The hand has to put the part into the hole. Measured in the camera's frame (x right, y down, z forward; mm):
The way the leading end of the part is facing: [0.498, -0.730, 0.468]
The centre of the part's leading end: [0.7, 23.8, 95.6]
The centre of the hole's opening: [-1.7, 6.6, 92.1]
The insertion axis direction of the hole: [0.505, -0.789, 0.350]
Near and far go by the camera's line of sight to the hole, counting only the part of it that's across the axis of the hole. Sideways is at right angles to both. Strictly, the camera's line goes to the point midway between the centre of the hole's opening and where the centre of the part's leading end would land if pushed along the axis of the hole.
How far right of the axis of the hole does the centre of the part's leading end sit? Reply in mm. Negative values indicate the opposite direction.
10.6

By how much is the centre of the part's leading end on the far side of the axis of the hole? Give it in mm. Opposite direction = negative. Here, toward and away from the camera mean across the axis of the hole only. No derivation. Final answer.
8.8

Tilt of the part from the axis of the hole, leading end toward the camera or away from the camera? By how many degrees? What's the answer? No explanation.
away, 7°
